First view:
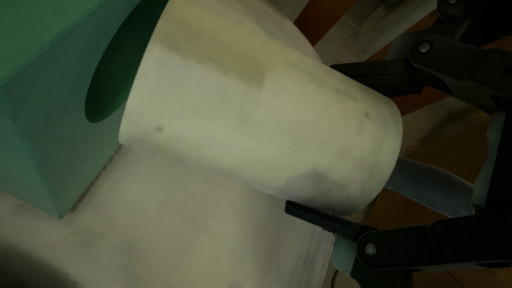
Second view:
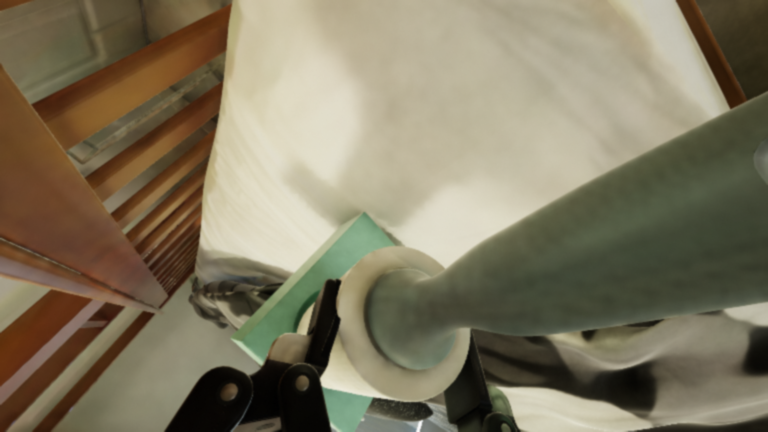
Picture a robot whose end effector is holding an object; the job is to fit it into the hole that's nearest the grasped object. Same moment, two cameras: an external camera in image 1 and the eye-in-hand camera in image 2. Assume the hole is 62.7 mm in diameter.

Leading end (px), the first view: (148, 68)
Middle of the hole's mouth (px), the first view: (135, 57)
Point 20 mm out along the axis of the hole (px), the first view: (178, 84)
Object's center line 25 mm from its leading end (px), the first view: (208, 94)
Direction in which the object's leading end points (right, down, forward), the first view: [-0.89, -0.35, -0.29]
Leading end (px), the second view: (341, 337)
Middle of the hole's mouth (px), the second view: (336, 329)
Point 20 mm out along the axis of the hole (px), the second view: (348, 330)
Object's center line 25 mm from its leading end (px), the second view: (352, 334)
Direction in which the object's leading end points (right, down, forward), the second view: [-0.41, 0.44, 0.80]
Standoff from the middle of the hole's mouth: 7.9 mm
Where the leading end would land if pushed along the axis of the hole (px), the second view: (336, 337)
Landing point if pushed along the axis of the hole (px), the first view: (130, 57)
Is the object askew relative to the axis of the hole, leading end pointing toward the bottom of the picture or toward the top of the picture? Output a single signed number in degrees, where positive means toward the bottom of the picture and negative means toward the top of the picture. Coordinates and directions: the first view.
9.7
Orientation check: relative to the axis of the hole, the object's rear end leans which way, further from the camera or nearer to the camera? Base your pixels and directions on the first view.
Further
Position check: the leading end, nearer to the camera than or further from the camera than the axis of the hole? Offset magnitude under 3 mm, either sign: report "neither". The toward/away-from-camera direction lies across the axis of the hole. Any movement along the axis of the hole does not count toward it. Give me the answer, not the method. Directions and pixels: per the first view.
Nearer
